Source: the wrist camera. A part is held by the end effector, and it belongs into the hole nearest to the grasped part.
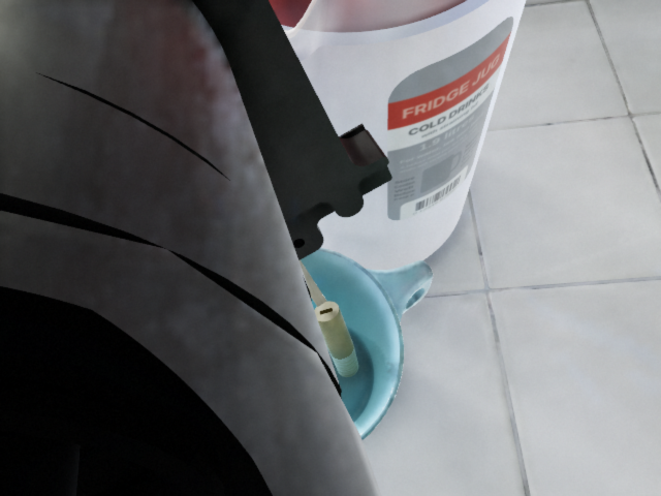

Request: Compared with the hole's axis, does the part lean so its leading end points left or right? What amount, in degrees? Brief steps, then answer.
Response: Leading end at (321, 303)
10 mm back along its center line: (310, 286)
If it were straight, that would be at (315, 287)
The difference has a component of 3.7 px left
At about 2.36 px/mm, that's 3.7 / 2.36 = 1.6 mm
Its tail end leans asin(1.6 / 10) = 9° that way, so its leading end points right
Answer: 9° right
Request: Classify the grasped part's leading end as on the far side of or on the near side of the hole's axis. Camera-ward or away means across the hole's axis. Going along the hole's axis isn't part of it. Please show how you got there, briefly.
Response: Leading end at (321, 303), hole at (326, 311)
Gap along the axis ≈ 3.5 mm
Pushed straight in, it lands at (324, 308)
Its miss has a component of 3.2 px to the far side
Scale that way ≈ 1.62 px/mm
Offset = 3.2 / 1.62 = 2.0 mm
Answer: far side
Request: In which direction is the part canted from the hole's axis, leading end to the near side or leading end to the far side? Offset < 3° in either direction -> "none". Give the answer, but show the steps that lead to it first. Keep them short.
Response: Leading end at (321, 303)
10 mm back along its center line: (310, 286)
If it were straight, that would be at (315, 287)
The difference has a component of 3.1 px to the far side
At about 1.58 px/mm, that's 3.1 / 1.58 = 2.0 mm
Its tail end leans asin(2.0 / 10) = 12° that way, so its leading end points to the near side
Answer: near side
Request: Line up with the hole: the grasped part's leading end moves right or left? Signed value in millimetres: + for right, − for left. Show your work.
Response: Leading end at (321, 303), hole at (326, 311)
Gap along the axis ≈ 3.5 mm
Pushed straight in, it lands at (324, 308)
Its miss has a component of 0.9 px left
Scale that way ≈ 2.28 px/mm
Offset = 0.9 / 2.28 = 0.4 mm
Answer: 0.4
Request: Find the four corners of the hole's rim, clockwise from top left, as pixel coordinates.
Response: (319, 311), (332, 307), (332, 311), (320, 314)
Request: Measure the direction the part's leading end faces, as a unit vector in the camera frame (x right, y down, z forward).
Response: [0.46, 0.76, 0.46]
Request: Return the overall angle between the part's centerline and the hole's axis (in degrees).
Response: 15
